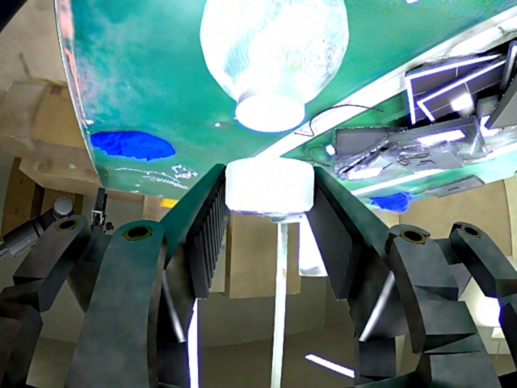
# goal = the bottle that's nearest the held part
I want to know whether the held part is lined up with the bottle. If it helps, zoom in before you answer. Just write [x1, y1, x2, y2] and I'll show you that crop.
[160, 70, 330, 240]
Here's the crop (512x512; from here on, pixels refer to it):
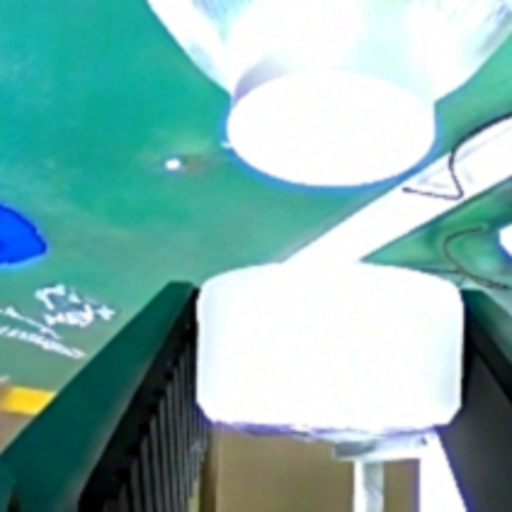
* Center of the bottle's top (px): (331, 135)
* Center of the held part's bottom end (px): (330, 295)
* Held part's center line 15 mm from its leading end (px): (328, 405)
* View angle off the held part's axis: 78°
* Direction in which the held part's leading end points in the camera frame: [0.03, -0.99, 0.11]
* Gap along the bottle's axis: 24 mm
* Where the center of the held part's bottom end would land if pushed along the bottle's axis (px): (332, 144)

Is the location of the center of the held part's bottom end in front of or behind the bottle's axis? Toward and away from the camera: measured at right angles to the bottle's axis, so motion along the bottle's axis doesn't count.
Behind

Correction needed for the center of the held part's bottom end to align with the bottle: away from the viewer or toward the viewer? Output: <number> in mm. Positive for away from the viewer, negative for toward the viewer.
-2

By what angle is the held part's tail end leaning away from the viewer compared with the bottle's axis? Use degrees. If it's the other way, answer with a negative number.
8

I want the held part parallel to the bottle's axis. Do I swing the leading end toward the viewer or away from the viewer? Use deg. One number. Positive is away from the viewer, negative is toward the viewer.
8
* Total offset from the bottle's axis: 2 mm
